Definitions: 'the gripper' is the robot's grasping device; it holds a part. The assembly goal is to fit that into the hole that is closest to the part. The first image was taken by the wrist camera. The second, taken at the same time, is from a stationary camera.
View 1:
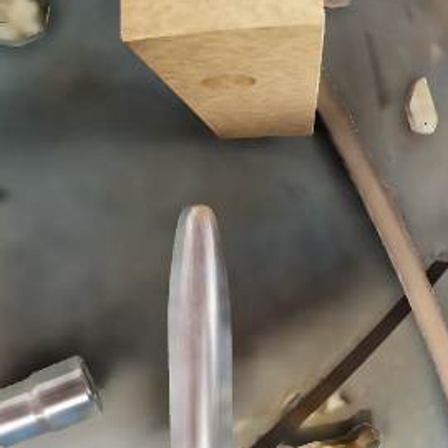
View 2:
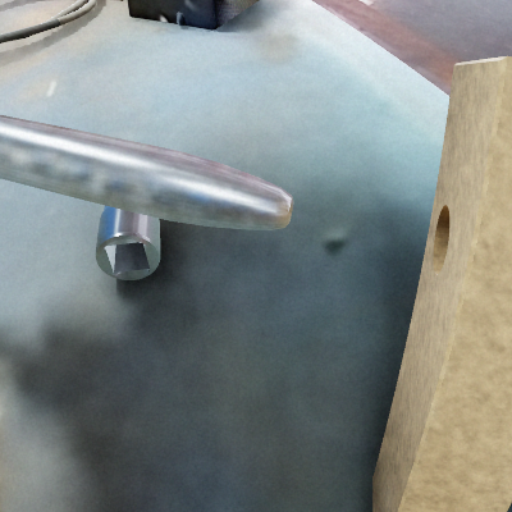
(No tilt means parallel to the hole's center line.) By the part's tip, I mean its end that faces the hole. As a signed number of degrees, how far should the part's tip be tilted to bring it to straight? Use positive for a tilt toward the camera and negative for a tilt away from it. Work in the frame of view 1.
+5.8°

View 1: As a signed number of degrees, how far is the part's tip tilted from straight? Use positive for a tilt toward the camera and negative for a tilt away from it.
-5.8°

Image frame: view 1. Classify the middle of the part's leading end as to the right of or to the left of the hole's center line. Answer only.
Left

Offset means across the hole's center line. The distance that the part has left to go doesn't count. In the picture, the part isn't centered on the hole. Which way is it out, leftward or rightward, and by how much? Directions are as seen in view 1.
Leftward, 8 mm

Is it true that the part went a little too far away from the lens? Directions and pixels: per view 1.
Yes

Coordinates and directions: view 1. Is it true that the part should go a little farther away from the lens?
No
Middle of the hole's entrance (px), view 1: [228, 82]
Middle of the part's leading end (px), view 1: [197, 206]
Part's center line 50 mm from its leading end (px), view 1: [199, 420]
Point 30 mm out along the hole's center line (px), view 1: [233, 211]
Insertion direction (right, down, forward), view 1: [-0.03, -1.00, -0.06]
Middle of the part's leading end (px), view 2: [291, 212]
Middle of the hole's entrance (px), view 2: [441, 239]
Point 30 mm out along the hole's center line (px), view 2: [278, 218]
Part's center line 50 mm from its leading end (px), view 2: [69, 162]
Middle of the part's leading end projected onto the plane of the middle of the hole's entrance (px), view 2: [433, 230]
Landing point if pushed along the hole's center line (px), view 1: [193, 86]
